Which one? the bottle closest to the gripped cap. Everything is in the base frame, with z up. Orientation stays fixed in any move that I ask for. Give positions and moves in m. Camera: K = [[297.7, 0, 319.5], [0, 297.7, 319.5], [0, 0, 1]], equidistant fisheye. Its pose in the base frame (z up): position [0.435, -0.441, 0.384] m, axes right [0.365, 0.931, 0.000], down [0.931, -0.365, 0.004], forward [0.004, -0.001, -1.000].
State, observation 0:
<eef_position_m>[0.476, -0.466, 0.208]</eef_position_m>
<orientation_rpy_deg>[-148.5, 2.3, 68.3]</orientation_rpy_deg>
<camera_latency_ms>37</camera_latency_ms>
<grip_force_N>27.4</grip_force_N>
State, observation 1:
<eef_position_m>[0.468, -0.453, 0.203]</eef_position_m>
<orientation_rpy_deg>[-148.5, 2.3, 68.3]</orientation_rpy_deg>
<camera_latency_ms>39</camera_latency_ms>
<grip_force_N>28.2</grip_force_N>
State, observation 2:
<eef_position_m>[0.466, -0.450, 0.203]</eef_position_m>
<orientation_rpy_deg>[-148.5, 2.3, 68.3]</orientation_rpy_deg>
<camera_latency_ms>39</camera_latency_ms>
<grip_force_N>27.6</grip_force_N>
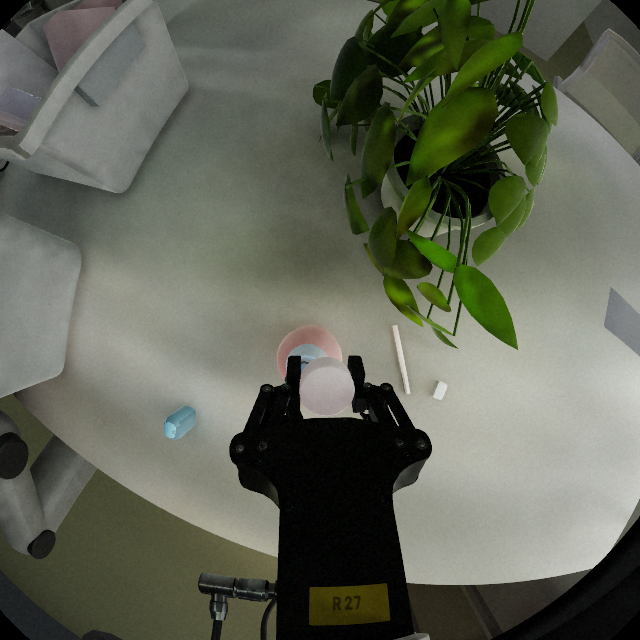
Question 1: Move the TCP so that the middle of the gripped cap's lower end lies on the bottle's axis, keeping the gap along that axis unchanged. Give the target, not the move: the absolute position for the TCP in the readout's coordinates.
[0.463, -0.463, 0.203]

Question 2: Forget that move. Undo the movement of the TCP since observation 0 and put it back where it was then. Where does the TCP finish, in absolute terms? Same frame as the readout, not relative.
[0.476, -0.466, 0.208]
